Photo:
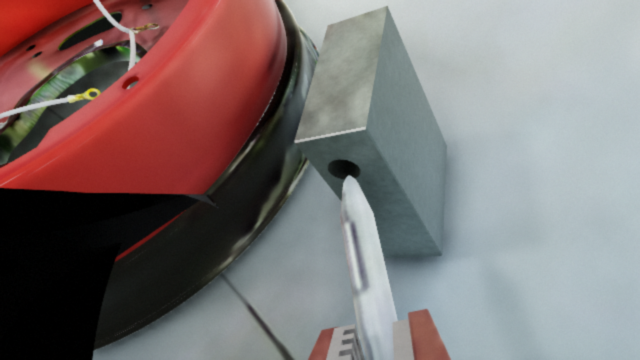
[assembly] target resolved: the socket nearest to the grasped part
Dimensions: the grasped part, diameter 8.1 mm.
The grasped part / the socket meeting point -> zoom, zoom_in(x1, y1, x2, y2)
zoom_in(280, 120, 410, 250)
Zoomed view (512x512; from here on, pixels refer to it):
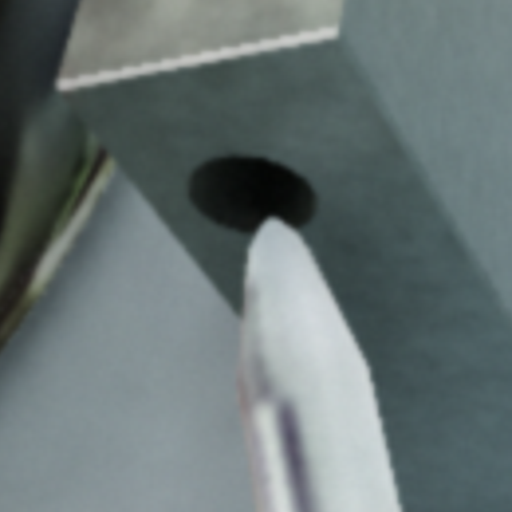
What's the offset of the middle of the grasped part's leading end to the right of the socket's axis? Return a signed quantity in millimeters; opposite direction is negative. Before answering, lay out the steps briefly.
Leading end at [271, 223], socket at [252, 196]
Gap along the axis ≈ 2.0 mm
Pushed straight in, it lands at [276, 198]
Its miss has a component of 24.1 px to the right
Scale that way ≈ 14.83 px/mm
Offset = 24.1 / 14.83 = 1.6 mm
Answer: 1.6
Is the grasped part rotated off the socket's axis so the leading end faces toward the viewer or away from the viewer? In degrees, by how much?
10° away
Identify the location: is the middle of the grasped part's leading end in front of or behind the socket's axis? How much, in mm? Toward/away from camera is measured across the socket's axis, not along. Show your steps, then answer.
Leading end at [271, 223], socket at [252, 196]
Gap along the axis ≈ 2.0 mm
Pushed straight in, it lands at [276, 198]
Its miss has a component of 2.6 px toward the viewer
Scale that way ≈ 8.58 px/mm
Offset = 2.6 / 8.58 = 0.3 mm
Answer: 0.3 mm in front
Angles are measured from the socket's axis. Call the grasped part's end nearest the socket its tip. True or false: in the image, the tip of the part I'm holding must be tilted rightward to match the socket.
True
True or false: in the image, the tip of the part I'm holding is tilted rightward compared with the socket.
False
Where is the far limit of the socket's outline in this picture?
[245, 233]
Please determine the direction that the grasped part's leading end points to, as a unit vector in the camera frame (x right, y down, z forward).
[-0.10, -0.73, 0.67]
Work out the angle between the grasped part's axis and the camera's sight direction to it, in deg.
48
